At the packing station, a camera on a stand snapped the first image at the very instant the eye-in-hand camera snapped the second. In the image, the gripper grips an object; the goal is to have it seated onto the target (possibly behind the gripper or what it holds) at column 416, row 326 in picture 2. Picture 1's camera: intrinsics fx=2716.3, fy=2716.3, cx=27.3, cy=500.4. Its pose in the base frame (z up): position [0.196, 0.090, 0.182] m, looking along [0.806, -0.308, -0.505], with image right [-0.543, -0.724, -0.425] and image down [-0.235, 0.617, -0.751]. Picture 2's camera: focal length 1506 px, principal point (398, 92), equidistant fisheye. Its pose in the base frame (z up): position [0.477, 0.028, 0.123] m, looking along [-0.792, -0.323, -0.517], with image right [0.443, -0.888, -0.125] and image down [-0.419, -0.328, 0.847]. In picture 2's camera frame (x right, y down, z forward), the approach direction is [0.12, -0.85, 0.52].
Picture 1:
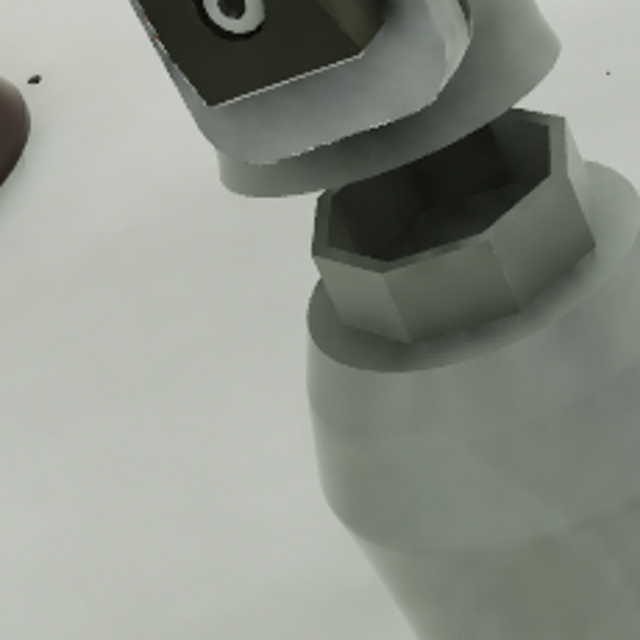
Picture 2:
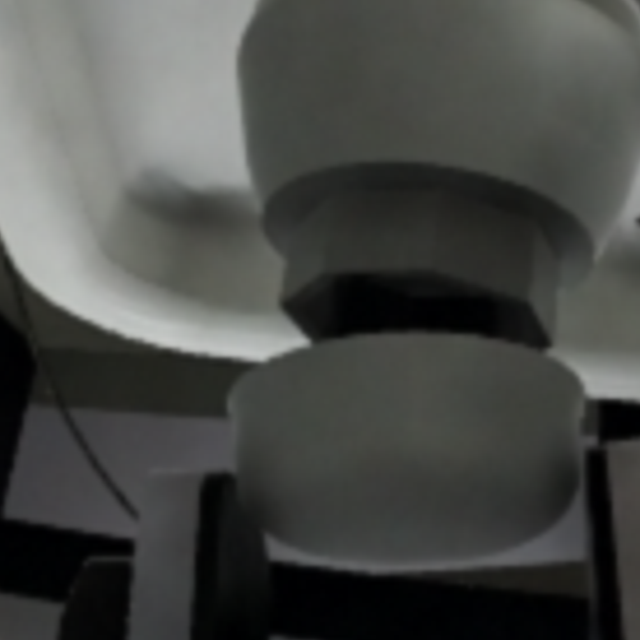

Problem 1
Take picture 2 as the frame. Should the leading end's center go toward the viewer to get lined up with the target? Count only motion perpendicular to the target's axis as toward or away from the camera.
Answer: no

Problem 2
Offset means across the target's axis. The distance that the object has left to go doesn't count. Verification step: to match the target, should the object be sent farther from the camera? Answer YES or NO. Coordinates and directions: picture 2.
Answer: YES

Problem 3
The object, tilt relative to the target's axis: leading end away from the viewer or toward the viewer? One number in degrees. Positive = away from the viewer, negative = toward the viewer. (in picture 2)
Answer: 3

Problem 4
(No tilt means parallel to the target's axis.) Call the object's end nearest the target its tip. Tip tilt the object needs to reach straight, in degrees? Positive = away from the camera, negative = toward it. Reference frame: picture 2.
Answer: -3°

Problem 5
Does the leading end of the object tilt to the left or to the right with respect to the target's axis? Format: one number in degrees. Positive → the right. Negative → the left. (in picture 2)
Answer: -8

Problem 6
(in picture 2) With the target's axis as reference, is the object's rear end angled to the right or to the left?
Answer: right
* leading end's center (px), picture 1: (387, 108)
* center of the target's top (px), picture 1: (437, 185)
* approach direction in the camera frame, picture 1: [0.43, 0.75, 0.51]
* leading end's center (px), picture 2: (406, 408)
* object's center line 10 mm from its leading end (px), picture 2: (409, 521)
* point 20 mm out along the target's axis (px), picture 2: (387, 549)
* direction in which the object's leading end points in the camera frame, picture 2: [-0.02, -0.82, 0.57]
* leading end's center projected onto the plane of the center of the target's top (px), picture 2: (418, 319)
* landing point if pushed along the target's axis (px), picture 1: (421, 187)

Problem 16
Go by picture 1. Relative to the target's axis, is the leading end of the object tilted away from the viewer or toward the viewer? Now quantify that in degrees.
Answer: 9° toward

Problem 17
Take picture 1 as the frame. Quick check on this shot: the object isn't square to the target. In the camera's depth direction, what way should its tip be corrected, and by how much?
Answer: Away from the camera, 9°
